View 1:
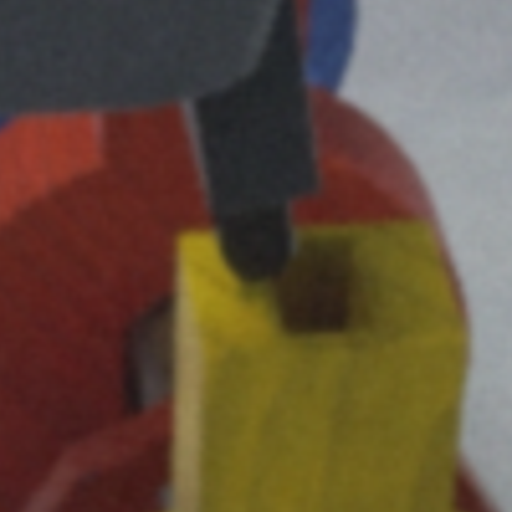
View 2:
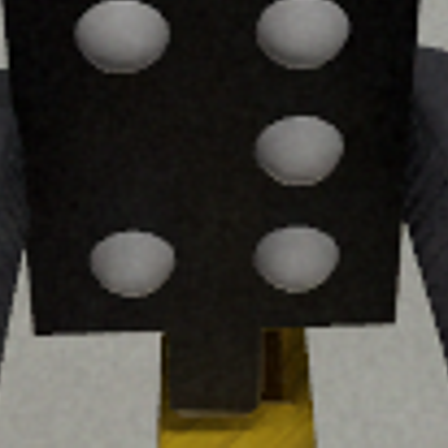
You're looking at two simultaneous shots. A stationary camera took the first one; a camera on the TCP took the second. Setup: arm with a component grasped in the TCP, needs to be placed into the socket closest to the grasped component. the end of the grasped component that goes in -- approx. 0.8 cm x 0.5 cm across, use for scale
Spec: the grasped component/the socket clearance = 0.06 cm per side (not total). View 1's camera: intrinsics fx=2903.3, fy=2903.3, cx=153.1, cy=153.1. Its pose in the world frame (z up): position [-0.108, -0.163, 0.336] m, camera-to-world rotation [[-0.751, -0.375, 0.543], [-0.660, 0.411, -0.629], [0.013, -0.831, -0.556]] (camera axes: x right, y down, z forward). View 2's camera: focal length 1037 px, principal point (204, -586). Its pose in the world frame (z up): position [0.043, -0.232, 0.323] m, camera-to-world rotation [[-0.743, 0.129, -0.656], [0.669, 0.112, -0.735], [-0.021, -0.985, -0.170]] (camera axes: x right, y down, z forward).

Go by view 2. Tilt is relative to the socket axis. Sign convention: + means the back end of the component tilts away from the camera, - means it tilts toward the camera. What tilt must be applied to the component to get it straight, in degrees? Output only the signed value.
+9
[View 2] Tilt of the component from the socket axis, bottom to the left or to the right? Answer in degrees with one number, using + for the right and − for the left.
-1
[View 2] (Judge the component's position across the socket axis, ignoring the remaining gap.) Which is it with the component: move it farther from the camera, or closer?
Move it farther from the camera, 4.3 mm.
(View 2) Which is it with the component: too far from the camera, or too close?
Too close to the camera, 4.3 mm.
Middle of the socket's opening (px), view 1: (320, 283)
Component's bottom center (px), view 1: (255, 256)
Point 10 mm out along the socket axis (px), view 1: (327, 162)
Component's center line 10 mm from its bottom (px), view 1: (237, 138)
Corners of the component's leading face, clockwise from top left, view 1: (219, 232), (275, 221), (293, 281), (235, 292)
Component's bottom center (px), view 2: (214, 397)
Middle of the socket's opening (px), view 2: (234, 357)
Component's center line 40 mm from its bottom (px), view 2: (211, 70)
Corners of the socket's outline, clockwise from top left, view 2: (182, 319), (285, 318), (290, 398), (180, 399)
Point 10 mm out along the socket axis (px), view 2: (232, 269)
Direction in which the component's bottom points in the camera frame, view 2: [0.01, 0.95, 0.32]
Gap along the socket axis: 1.2 mm
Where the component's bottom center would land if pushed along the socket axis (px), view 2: (215, 408)
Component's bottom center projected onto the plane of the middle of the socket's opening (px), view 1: (254, 271)
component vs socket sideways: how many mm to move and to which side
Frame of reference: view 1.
4.5 mm, right
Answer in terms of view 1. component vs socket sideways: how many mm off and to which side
4.5 mm, left
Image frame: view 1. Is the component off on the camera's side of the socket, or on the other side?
the other side
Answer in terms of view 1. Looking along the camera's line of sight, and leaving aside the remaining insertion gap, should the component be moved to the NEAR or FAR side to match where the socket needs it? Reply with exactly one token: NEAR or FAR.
NEAR
